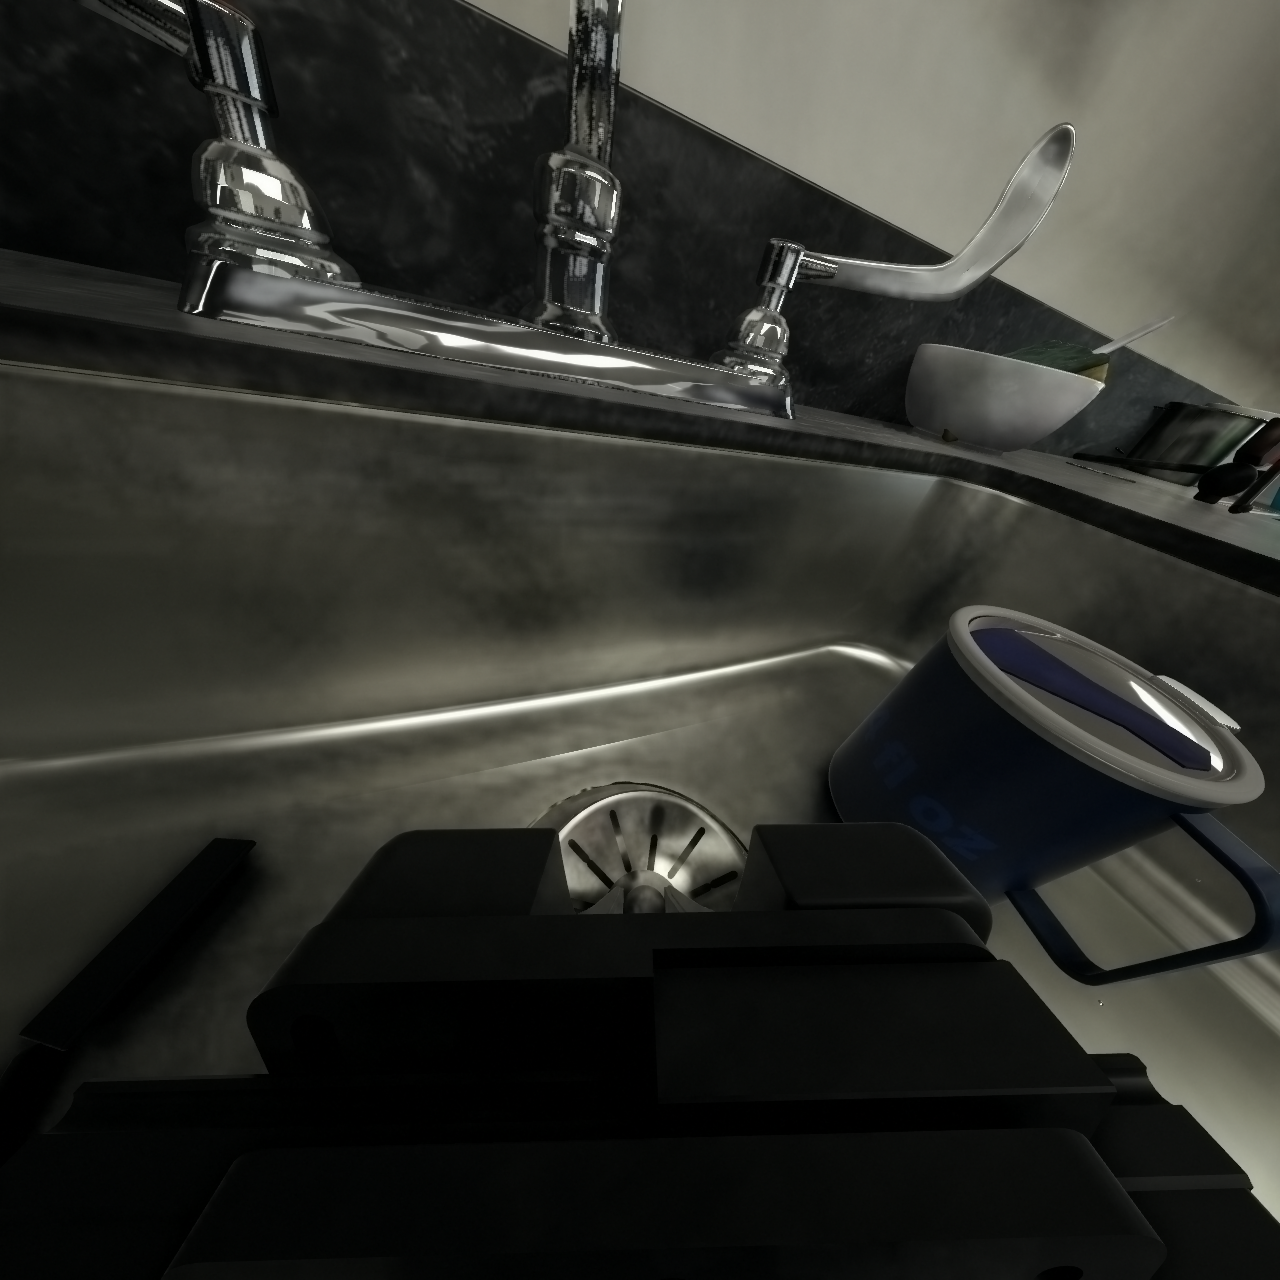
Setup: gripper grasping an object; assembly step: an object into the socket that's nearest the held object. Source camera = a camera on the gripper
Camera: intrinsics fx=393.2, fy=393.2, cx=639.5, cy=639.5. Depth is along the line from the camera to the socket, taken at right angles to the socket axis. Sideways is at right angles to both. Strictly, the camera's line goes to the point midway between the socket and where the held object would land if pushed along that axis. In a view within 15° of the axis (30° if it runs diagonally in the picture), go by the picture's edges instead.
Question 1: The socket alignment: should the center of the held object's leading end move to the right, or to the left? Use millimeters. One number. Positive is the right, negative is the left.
+0.3
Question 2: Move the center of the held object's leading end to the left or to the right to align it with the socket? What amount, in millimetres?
right, 0.3 mm
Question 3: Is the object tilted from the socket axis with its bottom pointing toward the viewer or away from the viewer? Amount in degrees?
away, 16°
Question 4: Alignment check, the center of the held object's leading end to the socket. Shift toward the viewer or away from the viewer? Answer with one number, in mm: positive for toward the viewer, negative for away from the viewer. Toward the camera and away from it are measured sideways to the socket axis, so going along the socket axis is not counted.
-0.5
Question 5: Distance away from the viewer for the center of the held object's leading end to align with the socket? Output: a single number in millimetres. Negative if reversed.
+0.5
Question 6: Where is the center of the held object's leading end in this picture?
x=642, y=917
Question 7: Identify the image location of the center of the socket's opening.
x=640, y=921
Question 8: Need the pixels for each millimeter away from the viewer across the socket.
2.9
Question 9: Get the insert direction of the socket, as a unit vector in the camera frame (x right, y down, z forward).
[-0.19, 0.76, 0.61]
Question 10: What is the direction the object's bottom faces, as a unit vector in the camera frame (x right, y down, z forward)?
[-0.03, 0.61, 0.79]
